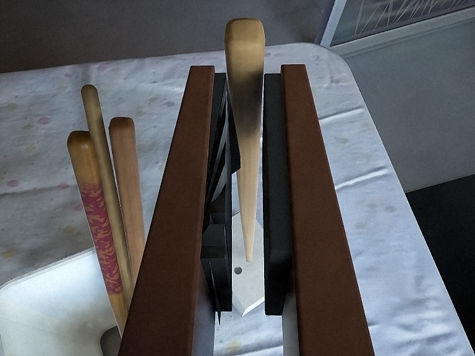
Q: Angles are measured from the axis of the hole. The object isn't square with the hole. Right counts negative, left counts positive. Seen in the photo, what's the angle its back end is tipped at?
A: 6°
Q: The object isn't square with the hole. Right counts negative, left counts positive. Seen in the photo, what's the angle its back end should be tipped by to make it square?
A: -6°
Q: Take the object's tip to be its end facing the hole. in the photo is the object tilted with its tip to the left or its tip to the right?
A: right
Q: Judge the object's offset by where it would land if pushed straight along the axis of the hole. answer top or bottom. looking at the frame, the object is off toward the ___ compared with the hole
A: top
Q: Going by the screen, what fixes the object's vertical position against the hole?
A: Bring it lower
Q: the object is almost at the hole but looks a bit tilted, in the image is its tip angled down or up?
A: its tip is angled up.
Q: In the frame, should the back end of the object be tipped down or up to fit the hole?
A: up
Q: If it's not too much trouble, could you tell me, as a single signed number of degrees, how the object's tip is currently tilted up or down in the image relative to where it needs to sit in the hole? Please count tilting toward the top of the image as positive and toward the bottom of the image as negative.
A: +6°
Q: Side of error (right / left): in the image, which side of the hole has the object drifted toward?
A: Right
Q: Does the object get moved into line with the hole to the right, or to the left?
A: left
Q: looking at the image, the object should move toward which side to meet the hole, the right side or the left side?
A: the left side
